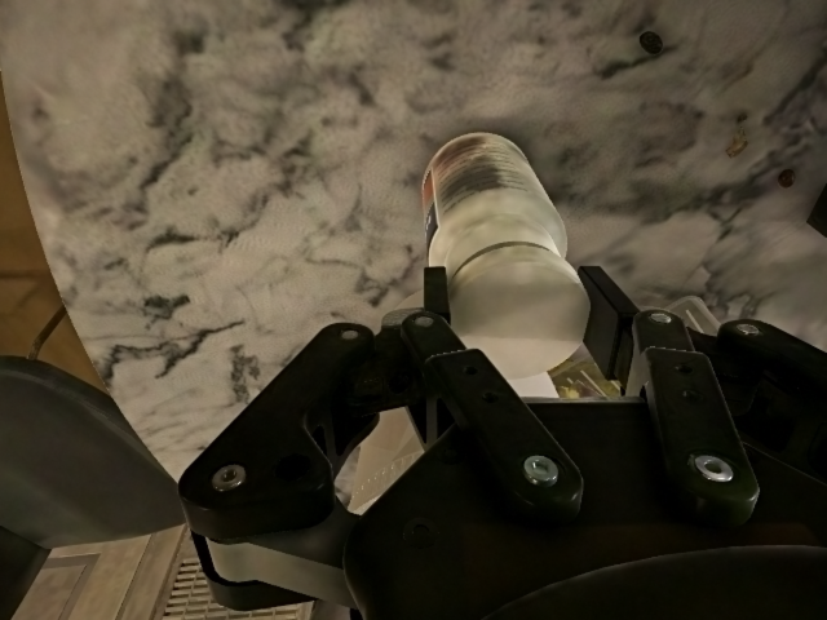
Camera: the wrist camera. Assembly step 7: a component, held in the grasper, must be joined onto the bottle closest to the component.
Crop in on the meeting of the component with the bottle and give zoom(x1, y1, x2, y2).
zoom(380, 210, 620, 450)
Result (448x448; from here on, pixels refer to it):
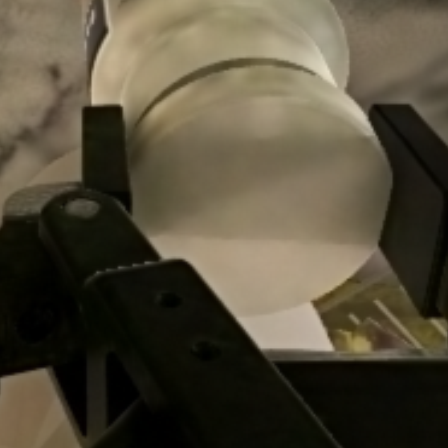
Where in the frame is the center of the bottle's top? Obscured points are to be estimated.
(239, 158)
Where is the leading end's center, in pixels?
(244, 182)
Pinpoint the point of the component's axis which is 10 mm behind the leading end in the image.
(254, 215)
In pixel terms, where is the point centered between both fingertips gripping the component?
(239, 150)
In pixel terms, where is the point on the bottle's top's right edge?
(354, 125)
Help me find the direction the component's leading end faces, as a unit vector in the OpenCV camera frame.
[-0.01, -0.58, 0.82]
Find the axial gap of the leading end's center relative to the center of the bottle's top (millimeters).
3.3 mm
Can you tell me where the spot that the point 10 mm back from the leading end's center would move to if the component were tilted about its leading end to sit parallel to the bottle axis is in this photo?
(254, 217)
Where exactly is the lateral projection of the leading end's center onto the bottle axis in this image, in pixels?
(242, 168)
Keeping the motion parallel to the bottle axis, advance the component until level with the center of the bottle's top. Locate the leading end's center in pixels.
(241, 171)
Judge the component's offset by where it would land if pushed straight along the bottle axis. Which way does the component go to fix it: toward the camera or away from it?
Toward the camera, 3.0 mm.
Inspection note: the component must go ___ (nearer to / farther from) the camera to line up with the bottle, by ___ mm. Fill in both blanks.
Nearer to, 3.0 mm
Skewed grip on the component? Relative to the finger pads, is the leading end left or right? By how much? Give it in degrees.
Left, 1°
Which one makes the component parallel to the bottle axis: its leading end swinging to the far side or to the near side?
Near side
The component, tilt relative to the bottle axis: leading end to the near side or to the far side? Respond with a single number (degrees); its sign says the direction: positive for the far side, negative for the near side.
2
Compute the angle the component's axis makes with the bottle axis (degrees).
2°
